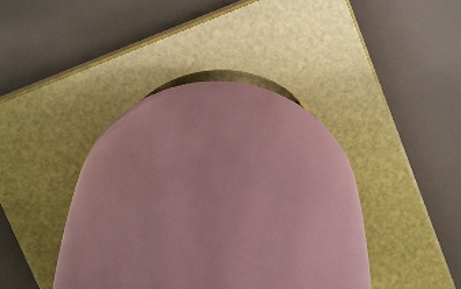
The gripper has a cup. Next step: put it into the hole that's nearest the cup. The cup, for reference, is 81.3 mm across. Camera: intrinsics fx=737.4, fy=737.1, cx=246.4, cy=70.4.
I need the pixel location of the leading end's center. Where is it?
[217, 212]
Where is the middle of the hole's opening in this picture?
[220, 188]
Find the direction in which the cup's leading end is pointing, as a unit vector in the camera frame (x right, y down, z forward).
[-0.01, -0.32, 0.95]
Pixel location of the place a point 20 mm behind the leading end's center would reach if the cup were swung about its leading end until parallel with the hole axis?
[223, 234]
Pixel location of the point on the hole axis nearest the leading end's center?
[232, 227]
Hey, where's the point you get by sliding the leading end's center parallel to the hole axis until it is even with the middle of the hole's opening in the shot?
[208, 175]
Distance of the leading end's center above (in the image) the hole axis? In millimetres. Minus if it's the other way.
5
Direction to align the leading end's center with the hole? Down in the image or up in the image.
down
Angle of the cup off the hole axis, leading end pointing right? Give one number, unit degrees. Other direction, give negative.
6
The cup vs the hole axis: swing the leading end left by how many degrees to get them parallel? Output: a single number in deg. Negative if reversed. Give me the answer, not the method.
6
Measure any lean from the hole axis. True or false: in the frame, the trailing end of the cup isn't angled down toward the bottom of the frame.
False
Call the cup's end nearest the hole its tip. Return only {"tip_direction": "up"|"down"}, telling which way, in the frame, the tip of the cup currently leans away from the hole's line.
{"tip_direction": "up"}
